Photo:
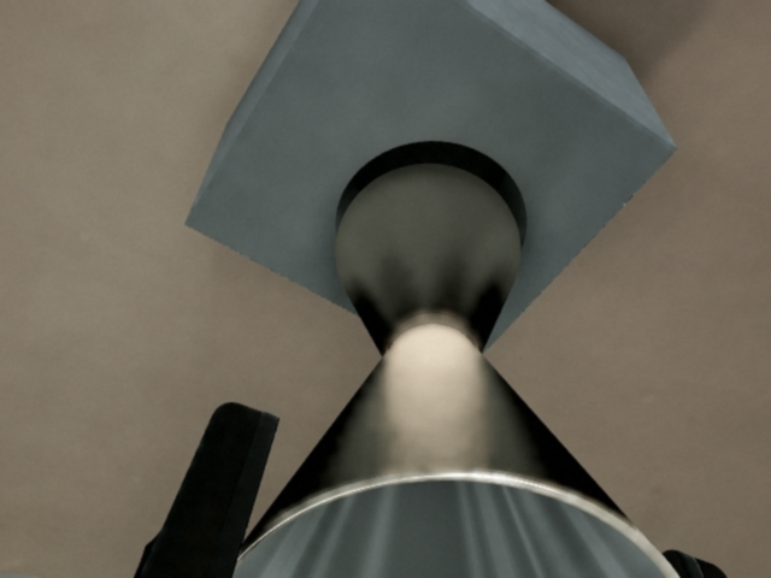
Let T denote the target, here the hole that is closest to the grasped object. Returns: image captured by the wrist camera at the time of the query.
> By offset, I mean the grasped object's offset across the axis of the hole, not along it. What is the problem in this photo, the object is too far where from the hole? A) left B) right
A
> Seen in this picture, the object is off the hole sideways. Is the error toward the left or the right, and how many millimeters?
Toward the left, 0.9 mm
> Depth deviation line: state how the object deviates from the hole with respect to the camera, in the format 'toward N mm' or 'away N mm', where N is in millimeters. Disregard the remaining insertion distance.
away 3.3 mm
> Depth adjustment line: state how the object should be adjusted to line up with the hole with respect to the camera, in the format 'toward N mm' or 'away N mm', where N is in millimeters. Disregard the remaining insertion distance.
toward 3.3 mm
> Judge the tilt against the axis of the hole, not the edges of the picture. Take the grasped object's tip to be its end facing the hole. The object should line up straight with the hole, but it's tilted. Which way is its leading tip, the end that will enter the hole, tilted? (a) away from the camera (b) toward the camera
a
